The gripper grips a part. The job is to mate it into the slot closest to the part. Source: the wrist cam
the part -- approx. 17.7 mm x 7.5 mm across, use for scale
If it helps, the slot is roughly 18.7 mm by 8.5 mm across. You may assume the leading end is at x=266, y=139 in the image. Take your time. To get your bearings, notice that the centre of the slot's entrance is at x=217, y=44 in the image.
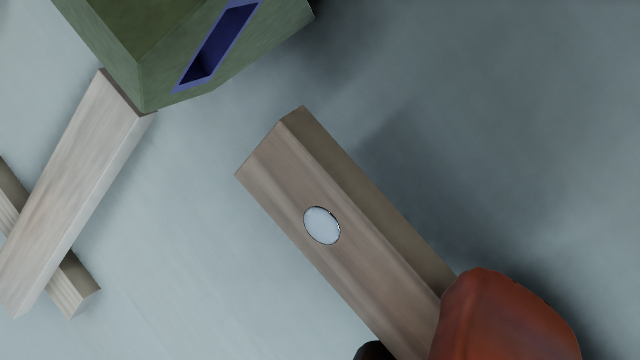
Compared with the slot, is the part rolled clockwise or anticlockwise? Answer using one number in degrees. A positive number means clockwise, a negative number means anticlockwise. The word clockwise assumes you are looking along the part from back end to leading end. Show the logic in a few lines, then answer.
Across its leading end, its midline runs from x=244, y=165 to x=291, y=111
Matched to the slot, that would run from x=241, y=167 to x=293, y=109
So it's rolled about 5° anticlockwise
Final answer: -5

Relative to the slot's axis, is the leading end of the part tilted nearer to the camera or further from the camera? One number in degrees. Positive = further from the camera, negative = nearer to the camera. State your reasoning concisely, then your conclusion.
If it were straight, the part would be seen about 76° from end-on
It's seen about 82° from end-on
Its back end leans 82 - 76 = 6° further from the camera, so its leading end points nearer to the camera
Final answer: -6

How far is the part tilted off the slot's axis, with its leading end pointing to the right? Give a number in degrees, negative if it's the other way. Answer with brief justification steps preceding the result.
Leading end at x=266, y=139
30 mm back along its center line: x=380, y=267
If it were straight, that would be at x=377, y=271
The difference has a component of 4.9 px to the right
At about 5.81 px/mm, that's 4.9 / 5.81 = 0.8 mm
Its back end leans asin(0.8 / 30) = 2° that way, so its leading end points to the left
Final answer: -2

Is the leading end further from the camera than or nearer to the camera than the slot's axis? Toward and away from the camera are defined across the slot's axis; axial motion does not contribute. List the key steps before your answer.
Leading end at x=266, y=139, slot at x=217, y=44
Gap along the axis ≈ 16.8 mm
Pushed straight in, it lands at x=208, y=70
Its miss has a component of 13.3 px further from the camera
Scale that way ≈ 2.1 px/mm
Offset = 13.3 / 2.1 = 6.3 mm
Final answer: Further

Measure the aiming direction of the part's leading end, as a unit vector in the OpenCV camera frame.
[-0.67, -0.75, 0.05]

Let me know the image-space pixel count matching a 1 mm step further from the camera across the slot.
2.2

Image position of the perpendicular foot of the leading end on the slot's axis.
x=279, y=117

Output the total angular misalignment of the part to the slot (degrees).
6
